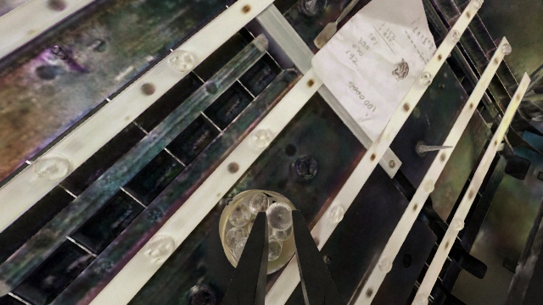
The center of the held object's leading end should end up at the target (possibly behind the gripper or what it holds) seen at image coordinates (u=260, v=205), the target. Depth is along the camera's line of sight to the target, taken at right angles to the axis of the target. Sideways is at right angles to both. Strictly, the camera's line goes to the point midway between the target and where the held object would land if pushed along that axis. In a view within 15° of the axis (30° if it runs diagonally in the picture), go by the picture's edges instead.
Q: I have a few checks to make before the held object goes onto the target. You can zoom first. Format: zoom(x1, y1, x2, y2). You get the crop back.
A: zoom(210, 170, 310, 270)
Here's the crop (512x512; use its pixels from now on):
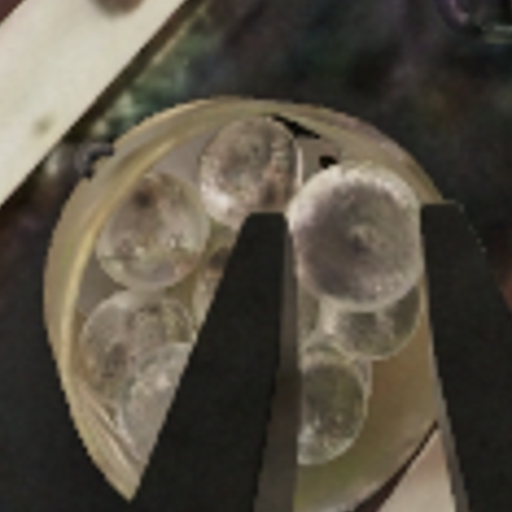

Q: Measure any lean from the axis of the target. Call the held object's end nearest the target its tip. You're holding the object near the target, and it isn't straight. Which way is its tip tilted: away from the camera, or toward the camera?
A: away

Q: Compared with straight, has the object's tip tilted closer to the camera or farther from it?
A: Farther from the camera.

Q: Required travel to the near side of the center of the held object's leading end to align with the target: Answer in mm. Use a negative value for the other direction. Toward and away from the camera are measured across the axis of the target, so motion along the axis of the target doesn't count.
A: 0.2

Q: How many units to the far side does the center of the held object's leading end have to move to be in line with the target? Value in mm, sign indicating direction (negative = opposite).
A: -0.2

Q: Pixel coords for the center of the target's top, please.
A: (258, 178)

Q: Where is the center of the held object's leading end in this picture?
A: (358, 234)

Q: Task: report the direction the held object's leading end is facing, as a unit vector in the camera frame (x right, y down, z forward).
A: [0.05, 0.17, 0.98]

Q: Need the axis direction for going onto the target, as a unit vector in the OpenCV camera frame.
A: [-0.35, 0.05, 0.93]

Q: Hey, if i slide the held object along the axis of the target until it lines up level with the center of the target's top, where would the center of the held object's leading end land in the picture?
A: (259, 178)
